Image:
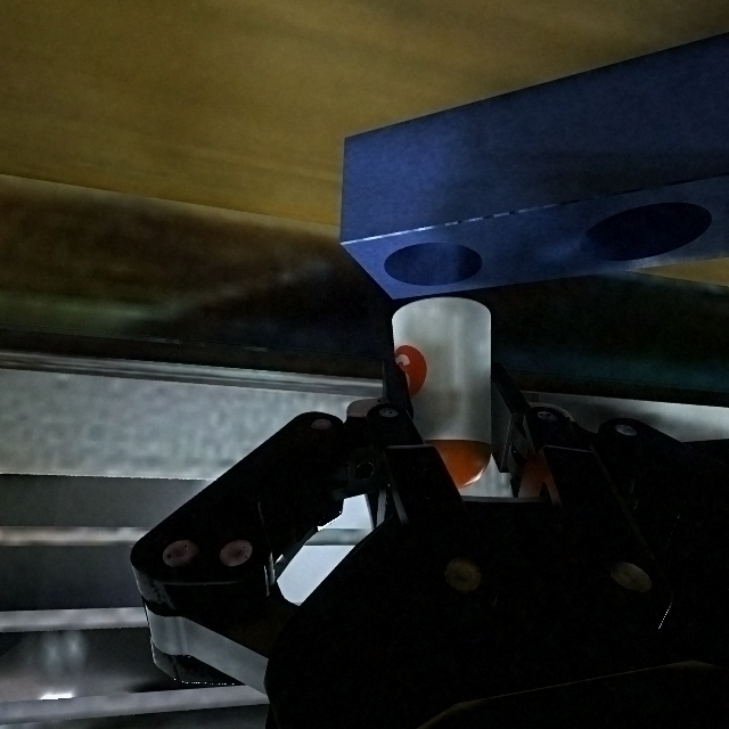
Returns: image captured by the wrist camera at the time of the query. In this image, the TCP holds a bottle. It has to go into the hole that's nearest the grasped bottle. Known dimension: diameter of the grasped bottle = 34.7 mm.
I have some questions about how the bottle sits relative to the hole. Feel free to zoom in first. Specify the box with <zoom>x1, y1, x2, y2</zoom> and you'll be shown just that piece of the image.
<zoom>140, 150, 560, 570</zoom>
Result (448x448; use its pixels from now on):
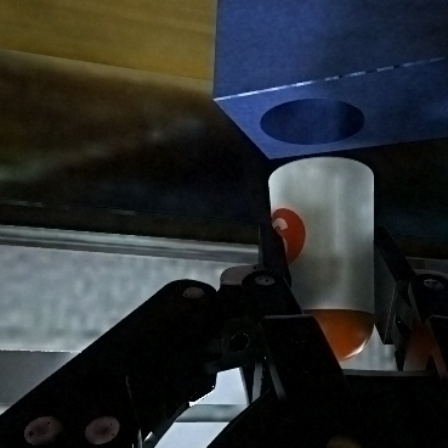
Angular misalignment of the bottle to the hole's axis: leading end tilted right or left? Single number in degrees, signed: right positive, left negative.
-1
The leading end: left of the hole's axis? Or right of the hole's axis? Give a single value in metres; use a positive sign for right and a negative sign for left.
0.003
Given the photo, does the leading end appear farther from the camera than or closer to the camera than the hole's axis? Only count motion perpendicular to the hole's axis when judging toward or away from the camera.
closer
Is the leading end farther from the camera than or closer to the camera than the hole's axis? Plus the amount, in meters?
0.013 m closer
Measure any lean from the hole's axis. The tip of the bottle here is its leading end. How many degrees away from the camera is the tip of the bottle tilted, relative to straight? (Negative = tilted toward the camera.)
4°
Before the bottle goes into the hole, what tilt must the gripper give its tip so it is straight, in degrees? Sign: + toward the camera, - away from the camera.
+4°
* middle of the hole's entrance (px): (311, 123)
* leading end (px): (320, 178)
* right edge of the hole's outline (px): (364, 121)
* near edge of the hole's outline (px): (311, 98)
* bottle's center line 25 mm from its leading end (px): (323, 250)
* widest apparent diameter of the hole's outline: 105 px
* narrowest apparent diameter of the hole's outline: 46 px
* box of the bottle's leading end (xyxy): [269, 155, 373, 197]
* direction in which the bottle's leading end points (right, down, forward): [0.02, -0.95, 0.31]
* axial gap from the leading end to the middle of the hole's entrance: 0.027 m
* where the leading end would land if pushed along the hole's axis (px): (319, 106)
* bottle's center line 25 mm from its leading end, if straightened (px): (320, 251)
